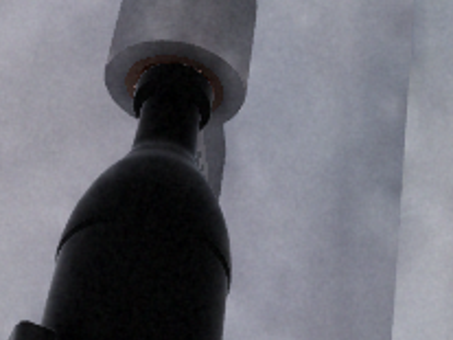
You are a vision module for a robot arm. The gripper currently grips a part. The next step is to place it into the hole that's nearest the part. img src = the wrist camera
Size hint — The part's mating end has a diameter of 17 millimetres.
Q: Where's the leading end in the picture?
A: [174, 90]
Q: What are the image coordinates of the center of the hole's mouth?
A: [174, 88]
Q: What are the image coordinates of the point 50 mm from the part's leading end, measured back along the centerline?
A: [142, 273]
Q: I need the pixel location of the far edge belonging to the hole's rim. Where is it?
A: [169, 112]
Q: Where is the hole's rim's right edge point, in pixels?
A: [213, 95]
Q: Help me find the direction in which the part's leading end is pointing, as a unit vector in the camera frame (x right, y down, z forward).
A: [0.14, -0.59, 0.80]
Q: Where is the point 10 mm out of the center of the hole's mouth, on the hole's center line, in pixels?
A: [167, 123]
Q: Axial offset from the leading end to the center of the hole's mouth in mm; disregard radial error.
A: 4.2 mm
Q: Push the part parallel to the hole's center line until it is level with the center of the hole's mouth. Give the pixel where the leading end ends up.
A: [177, 75]
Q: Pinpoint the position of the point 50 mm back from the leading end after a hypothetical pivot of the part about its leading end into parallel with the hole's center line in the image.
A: [135, 299]
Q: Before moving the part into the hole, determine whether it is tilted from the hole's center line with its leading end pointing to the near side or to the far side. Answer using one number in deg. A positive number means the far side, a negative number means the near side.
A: 10
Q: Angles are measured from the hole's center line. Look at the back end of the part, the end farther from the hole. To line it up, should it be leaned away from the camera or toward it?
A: Away
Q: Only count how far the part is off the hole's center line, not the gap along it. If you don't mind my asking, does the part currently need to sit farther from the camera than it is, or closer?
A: farther
